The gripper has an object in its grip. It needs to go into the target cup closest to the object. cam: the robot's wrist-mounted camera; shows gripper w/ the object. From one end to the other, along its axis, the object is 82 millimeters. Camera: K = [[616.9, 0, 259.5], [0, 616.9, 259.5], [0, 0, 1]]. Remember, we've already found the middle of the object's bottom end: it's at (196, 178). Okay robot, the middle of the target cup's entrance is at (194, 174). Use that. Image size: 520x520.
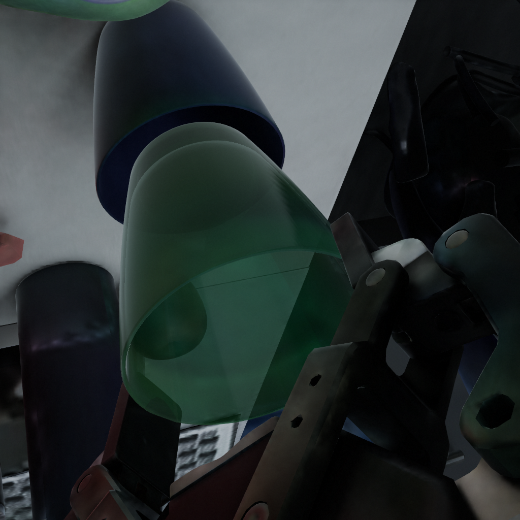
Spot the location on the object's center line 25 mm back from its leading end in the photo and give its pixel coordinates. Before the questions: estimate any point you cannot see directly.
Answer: (212, 220)
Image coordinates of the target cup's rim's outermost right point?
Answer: (282, 148)
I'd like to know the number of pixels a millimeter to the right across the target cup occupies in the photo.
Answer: 2.5
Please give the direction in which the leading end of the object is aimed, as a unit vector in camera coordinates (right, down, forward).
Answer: [-0.30, -0.68, 0.67]
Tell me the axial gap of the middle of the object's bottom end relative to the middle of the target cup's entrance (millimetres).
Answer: 11.6
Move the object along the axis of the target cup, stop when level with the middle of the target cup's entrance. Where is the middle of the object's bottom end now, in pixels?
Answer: (189, 156)
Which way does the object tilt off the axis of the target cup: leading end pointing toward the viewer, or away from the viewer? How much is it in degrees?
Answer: 14° away
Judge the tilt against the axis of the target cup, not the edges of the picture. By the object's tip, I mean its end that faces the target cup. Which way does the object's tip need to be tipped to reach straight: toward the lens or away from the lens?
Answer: Toward the lens, by 14°.
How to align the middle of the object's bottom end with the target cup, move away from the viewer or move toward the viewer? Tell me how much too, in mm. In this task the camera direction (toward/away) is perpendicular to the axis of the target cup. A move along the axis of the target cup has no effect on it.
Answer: 12.2 mm away
